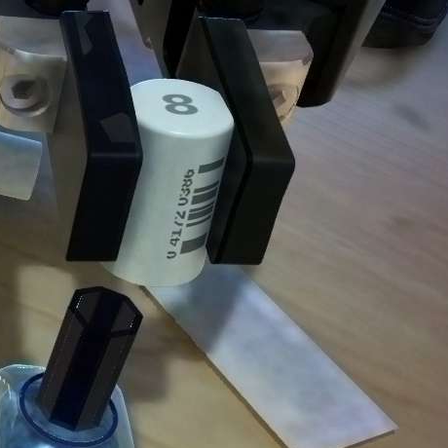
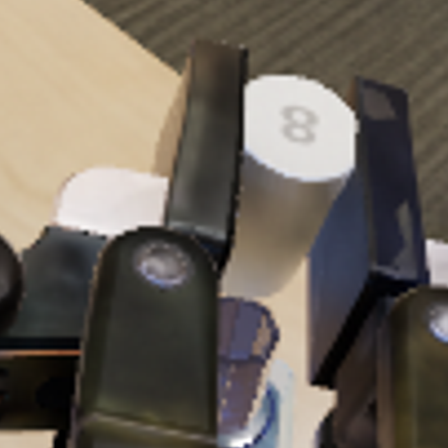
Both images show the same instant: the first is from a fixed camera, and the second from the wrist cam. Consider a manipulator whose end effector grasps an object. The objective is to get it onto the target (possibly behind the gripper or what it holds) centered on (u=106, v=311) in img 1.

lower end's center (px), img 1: (148, 254)
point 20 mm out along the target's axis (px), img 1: (141, 220)
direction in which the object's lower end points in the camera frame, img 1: [-0.06, 0.79, 0.61]
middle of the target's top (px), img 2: (236, 329)
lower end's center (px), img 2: (239, 246)
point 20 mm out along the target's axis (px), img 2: (253, 253)
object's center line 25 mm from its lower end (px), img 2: (293, 137)
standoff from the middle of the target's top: 16.1 mm
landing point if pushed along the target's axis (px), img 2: (226, 307)
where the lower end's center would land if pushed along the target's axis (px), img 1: (119, 327)

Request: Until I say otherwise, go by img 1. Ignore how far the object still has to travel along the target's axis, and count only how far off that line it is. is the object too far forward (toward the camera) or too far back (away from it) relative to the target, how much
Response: too far forward, 2.8 mm

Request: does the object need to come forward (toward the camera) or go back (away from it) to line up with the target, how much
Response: back, 2.8 mm

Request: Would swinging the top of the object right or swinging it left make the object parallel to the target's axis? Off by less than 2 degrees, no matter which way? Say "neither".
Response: right
